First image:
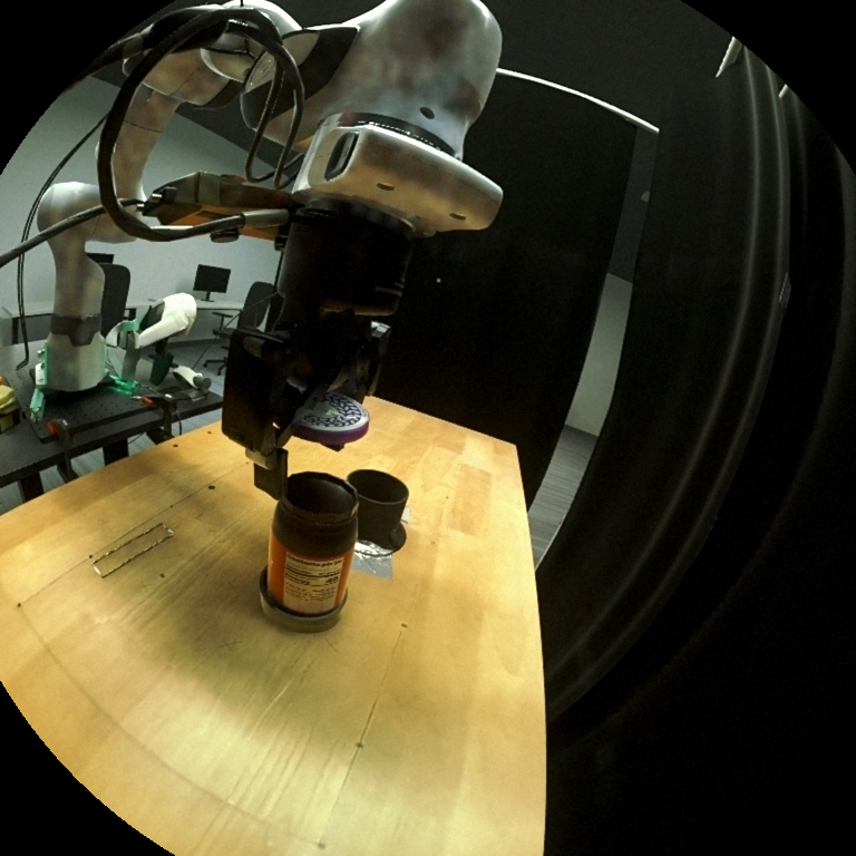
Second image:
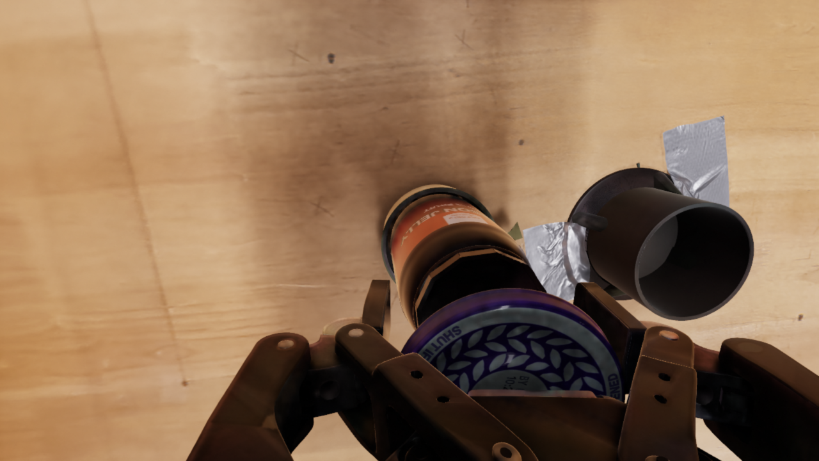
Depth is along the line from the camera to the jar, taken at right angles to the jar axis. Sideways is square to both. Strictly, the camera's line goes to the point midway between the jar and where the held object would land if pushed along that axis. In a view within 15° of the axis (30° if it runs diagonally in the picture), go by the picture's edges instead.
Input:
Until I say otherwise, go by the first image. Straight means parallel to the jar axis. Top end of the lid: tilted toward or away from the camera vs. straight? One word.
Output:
toward
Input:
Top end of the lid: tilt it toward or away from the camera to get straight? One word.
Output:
away
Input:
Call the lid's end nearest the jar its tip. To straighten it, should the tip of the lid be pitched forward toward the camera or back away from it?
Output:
The tip should be pitched forward toward the camera.
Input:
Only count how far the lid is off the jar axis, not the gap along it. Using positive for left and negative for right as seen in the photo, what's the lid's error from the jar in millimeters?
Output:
+9.8 mm
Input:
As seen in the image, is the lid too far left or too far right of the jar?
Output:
Too far left
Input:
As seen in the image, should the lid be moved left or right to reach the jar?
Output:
Right
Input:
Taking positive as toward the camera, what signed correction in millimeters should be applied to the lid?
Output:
-6.8 mm
